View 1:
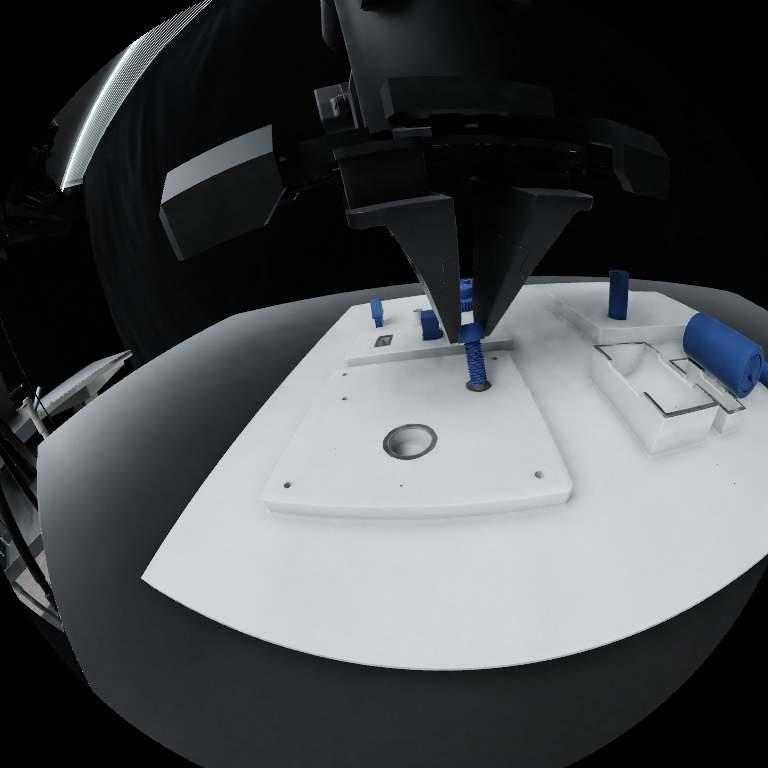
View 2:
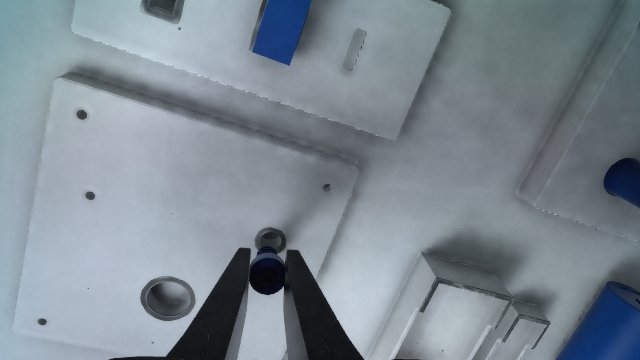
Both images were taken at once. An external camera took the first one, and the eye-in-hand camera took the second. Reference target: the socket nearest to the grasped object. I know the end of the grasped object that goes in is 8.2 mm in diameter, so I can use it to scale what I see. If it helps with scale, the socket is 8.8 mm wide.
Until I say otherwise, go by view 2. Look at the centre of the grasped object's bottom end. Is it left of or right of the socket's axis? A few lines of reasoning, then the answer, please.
Leading end at (266, 256), socket at (270, 241)
Gap along the axis ≈ 3.8 mm
Pushed straight in, it lands at (266, 251)
Its miss has a component of 3.9 px left
Scale that way ≈ 2.5 px/mm
Offset = 3.9 / 2.5 = 1.6 mm
=> Left
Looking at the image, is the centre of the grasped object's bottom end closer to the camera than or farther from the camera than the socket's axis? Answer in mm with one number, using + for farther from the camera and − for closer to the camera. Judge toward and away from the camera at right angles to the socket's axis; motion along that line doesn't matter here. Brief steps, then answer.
View 2: leading end at (266, 256), socket at (270, 241)
View 1: leading end at (479, 383), socket at (478, 385)
Let g be the gap along the axis, d the offset away from view 2's camera, and s the offset to the right in view 2
s ≈ -1.6 mm
In view 2 it looks 5.6 mm out along the axis: 0.5 g + 0.87 d + 0.01 s = 5.6
In view 1 it looks 1.0 mm out along the axis: 0.86 g - 0.46 d + 0.22 s = 1.0
Solving: g = 3.8 mm, d = 4.2 mm
=> 4.2
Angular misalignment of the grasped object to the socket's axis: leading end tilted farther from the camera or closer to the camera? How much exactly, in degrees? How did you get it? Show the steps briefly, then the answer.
If it were straight, the grasped object would be seen about 32° from end-on
It's seen about 13° from end-on
Its tail end leans 32 - 13 = 19° closer to the camera, so its leading end points farther from the camera
=> Farther, 19°
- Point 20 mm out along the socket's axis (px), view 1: (476, 347)
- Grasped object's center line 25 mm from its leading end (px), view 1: (469, 331)
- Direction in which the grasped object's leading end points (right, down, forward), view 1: [0.23, 0.96, 0.16]
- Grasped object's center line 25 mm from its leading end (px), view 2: (267, 273)
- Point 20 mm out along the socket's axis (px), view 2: (271, 269)
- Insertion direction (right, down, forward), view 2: [-0.12, -0.37, 0.92]
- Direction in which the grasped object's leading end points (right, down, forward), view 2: [-0.13, -0.06, 0.99]
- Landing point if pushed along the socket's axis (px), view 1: (479, 390)
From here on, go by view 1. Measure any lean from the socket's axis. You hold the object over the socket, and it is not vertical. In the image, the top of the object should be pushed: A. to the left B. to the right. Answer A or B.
B
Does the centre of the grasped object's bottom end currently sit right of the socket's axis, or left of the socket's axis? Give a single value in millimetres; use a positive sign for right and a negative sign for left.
0.5
